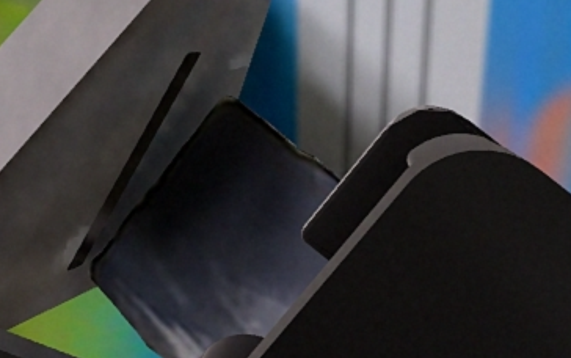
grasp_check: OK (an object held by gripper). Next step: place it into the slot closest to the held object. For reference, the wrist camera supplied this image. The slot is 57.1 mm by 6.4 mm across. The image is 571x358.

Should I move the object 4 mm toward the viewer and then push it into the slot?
Not yet. Swing the object's rear end 3.4 degrees toward the top of the picture and 2.6 degrees toward the viewer, pivoting on its leading end. Roll it 9.5 degrees anticlockwise, as seen from its rear end. Then make that move, and slide it straight in.
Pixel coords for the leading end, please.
(150, 183)
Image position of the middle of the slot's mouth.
(130, 167)
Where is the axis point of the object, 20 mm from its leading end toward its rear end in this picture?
(218, 245)
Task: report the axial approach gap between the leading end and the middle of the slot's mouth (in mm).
4
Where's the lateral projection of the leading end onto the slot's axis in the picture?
(146, 179)
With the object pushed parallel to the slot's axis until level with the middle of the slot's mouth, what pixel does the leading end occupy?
(135, 171)
